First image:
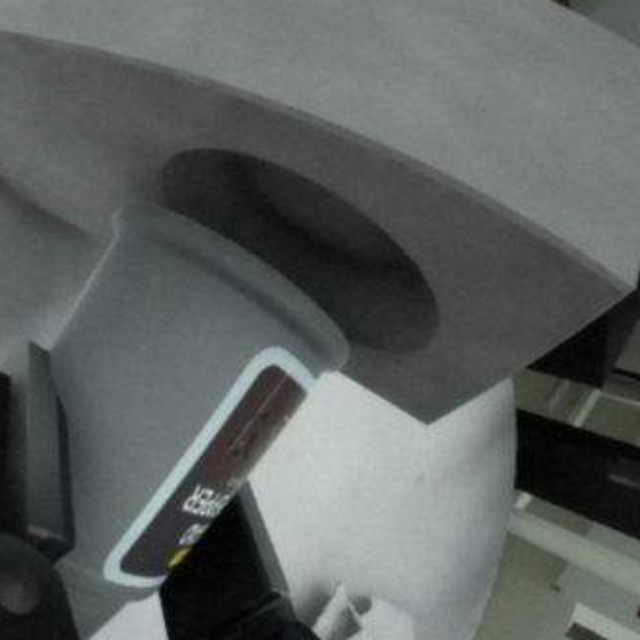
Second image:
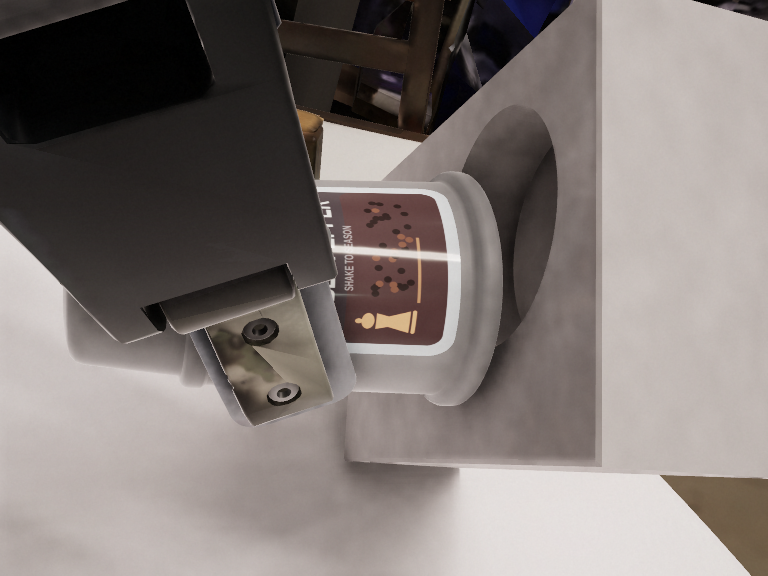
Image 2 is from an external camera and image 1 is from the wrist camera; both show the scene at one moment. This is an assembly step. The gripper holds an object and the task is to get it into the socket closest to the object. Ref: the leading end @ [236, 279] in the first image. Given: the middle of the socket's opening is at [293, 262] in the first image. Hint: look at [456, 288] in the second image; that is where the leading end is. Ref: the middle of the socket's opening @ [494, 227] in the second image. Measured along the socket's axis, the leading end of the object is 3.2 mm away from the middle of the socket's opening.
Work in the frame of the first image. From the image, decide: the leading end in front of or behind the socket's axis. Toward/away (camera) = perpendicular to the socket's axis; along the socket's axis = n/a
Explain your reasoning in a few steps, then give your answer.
The first image: leading end at [236, 279], socket at [293, 262]
The second image: leading end at [456, 288], socket at [494, 227]
Let g be the gap along the axis, d the offset away from the first image's camera, and s the offset to the right in the first image
s ≈ -5.9 mm
In the first image it looks 7.5 mm out along the axis: 0.93 g + 0.37 d + 0.02 s = 7.5
In the second image it looks 12.9 mm across the axis (down is positive): 1.0 d - 0.04 s = 12.9
Solving: g = 3.2 mm, d = 12.7 mm
Answer: Behind

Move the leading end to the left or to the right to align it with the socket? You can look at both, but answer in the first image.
Right

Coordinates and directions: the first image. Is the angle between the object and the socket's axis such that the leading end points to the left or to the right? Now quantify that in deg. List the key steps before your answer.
Leading end at [236, 279]
30 mm back along its center line: [133, 429]
If it were straight, that would be at [134, 432]
The difference has a component of 3.0 px to the left
At about 6.14 px/mm, that's 3.0 / 6.14 = 0.5 mm
Its rear end leans asin(0.5 / 30) = 1° that way, so its leading end points to the right
Answer: Right, 1°

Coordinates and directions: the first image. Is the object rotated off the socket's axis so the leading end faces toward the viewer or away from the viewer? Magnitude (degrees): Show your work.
If it were straight, the object would be seen about 73° from end-on
It's seen about 79° from end-on
Its rear end leans 79 - 73 = 6° away from the viewer, so its leading end points toward the viewer
Answer: Toward, 6°

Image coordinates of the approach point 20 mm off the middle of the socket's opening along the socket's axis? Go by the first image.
[218, 379]

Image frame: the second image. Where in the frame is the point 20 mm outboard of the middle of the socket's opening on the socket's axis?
[393, 211]

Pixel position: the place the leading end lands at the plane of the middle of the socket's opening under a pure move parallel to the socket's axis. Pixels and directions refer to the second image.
[471, 290]

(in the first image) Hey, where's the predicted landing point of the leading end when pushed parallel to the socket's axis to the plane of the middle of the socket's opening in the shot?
[245, 264]
